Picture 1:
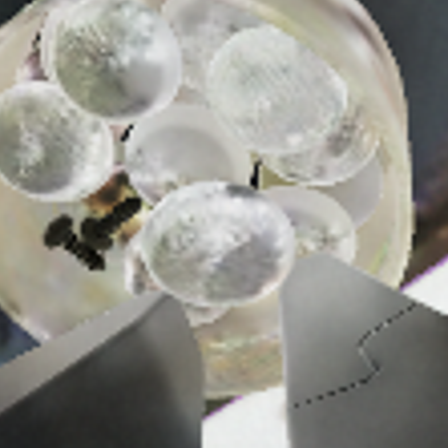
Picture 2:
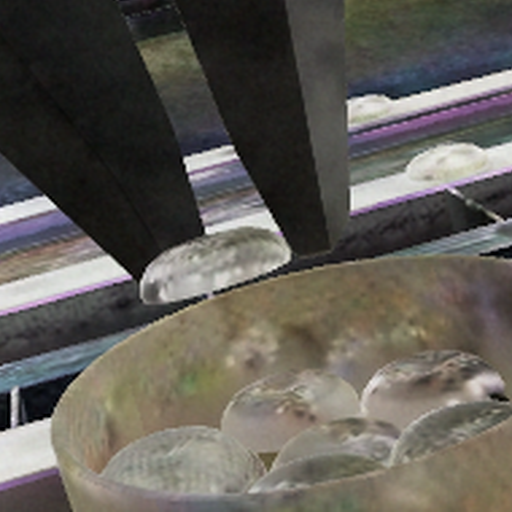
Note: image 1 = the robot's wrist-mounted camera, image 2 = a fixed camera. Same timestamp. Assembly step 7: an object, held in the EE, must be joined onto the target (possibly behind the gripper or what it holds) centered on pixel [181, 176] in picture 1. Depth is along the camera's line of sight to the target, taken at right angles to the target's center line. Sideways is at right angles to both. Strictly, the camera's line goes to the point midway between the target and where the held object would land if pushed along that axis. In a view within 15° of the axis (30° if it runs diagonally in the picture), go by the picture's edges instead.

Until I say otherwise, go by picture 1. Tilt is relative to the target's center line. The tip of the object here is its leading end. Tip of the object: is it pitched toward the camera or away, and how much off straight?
Toward, 3°

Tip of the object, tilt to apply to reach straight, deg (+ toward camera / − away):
-3°

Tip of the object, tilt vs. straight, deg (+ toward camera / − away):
3°

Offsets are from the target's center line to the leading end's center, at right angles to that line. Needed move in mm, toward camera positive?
-5.4 mm

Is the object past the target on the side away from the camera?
No

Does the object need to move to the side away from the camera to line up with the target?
Yes

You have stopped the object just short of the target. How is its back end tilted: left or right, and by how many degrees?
Right, 11°

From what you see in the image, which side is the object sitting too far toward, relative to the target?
The right
